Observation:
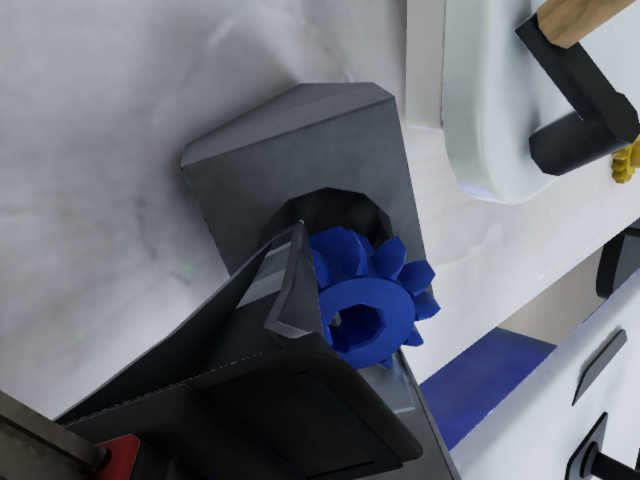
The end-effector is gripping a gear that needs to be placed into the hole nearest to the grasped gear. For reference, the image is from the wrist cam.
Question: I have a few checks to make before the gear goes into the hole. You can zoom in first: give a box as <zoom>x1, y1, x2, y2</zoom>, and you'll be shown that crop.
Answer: <zoom>210, 130, 490, 410</zoom>
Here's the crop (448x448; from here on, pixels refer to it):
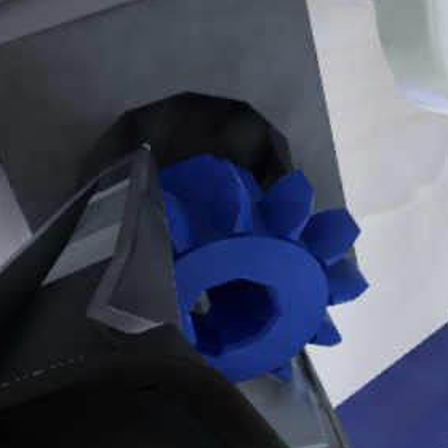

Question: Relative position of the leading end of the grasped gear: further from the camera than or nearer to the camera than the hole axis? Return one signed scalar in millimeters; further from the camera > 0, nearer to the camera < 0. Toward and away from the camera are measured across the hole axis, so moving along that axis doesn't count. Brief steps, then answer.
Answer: Leading end at [194, 213], hole at [187, 199]
Gap along the axis ≈ 2.0 mm
Pushed straight in, it lands at [192, 208]
Its miss has a component of 10.4 px further from the camera
Scale that way ≈ 4.21 px/mm
Offset = 10.4 / 4.21 = 2.5 mm
So: 2.5

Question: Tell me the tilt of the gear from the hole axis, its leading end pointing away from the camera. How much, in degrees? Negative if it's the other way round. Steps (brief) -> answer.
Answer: Leading end at [194, 213]
30 mm back along its center line: [233, 316]
If it were straight, that would be at [230, 303]
The difference has a component of 13.3 px further from the camera
At about 4.64 px/mm, that's 13.3 / 4.64 = 2.9 mm
Its back end leans asin(2.9 / 30) = 6° that way, so its leading end points nearer to the camera
So: -6

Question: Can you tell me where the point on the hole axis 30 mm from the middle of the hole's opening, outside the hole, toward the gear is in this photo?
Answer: [220, 286]

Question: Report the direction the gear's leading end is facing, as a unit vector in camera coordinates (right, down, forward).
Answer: [-0.20, -0.54, 0.82]

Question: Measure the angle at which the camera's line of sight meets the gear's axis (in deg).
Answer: 38°
